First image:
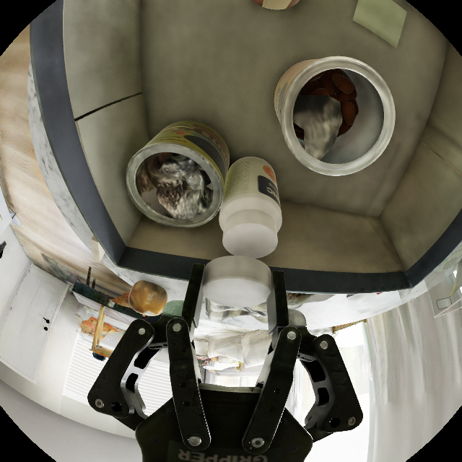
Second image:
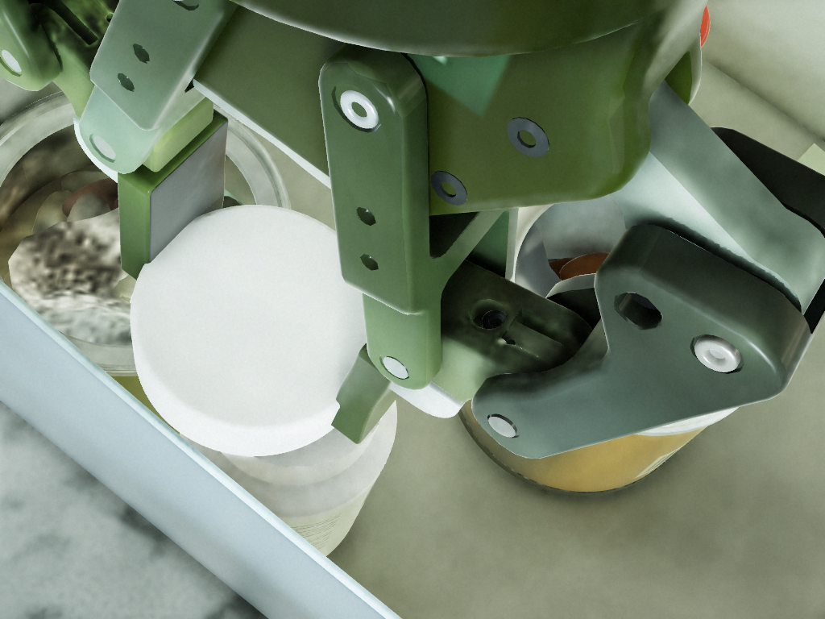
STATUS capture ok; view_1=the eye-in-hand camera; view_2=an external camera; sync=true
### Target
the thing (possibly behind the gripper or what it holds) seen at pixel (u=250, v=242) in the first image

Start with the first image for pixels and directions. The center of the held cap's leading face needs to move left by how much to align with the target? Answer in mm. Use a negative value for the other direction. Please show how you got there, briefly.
Leading end at x=237, y=274, target at x=250, y=242
Gap along the axis ≈ 23.1 mm
Pushed straight on, it lands at x=239, y=248
Its miss has a component of 10.5 px left
Scale that way ≈ 1.33 px/mm
Offset = 10.5 / 1.33 = 7.9 mm
=> -7.9
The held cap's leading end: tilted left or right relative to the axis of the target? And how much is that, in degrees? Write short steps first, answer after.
Leading end at x=237, y=274
10 mm back along its center line: x=236, y=287
If it were straight, that would be at x=236, y=287
The difference has a component of 0.1 px right
At about 1.49 px/mm, that's 0.1 / 1.49 = 0.1 mm
Its back end leans asin(0.1 / 10) = 1° that way, so its leading end points left
=> 1 deg left
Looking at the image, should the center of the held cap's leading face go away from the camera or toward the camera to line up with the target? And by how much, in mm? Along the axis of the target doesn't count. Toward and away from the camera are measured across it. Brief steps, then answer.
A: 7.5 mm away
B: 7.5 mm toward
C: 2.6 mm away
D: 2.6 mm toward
The first image: leading end at x=237, y=274, target at x=250, y=242
The second image: leading end at x=255, y=343, target at x=298, y=377
Let g be the gap along the axis, d the offset away from the first image's camera, and s the offset to the right in the first image
s ≈ -7.9 mm
In the first image it looks 22.4 mm out along the axis: 0.77 g + 0.64 d + 0.02 s = 22.4
In the second image it looks 4.6 mm out along the axis: 0.37 g - 0.87 d - 0.33 s = 4.6
Solving: g = 23.1 mm, d = 7.5 mm
=> B
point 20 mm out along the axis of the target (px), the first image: x=249, y=265
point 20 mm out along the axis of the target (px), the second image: x=307, y=342
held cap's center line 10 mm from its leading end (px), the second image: x=257, y=323
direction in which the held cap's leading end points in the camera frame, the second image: [-0.18, 0.40, 0.90]
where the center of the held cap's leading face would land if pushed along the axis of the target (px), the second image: x=249, y=384
